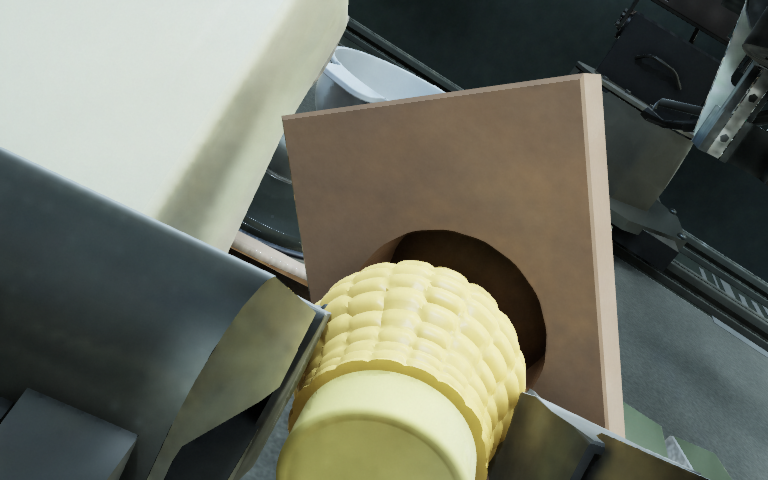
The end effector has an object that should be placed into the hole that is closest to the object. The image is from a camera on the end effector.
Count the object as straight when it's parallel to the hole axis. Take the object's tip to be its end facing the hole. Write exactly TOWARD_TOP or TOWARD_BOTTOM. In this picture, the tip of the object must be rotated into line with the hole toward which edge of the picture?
TOWARD_BOTTOM
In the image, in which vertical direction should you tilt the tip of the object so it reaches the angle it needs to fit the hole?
Down
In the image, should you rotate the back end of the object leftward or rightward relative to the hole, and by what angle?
Leftward, 11.0°
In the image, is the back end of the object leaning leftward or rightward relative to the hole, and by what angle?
Rightward, 11.0°
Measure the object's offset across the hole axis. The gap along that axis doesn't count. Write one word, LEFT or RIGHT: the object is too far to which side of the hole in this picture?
LEFT
